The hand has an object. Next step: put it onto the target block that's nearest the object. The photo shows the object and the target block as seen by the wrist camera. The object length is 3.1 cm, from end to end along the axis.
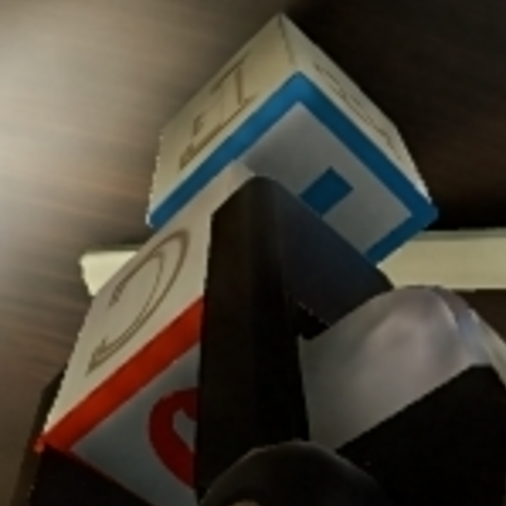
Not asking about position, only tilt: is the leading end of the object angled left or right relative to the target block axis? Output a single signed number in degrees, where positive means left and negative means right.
-3
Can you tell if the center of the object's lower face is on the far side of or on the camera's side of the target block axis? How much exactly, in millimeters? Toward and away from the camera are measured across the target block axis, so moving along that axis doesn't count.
10 mm to the far side
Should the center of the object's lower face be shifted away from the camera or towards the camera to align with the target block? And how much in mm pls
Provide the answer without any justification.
10 mm towards
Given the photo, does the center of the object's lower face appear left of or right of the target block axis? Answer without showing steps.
left
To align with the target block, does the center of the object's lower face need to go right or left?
right
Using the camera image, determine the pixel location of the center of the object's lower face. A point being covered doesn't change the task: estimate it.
(242, 296)
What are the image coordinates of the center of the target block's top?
(295, 218)
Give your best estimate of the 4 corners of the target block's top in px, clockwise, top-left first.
(140, 224), (299, 70), (446, 216), (289, 337)
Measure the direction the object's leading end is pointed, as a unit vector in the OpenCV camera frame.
[0.13, -0.59, 0.80]
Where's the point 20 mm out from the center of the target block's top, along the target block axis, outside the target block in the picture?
(304, 314)
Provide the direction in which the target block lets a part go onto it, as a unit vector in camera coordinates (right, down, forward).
[0.07, -0.65, 0.76]
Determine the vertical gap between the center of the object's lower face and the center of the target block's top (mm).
3
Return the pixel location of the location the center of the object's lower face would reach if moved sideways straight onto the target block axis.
(296, 232)
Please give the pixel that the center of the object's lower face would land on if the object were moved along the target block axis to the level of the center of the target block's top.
(242, 281)
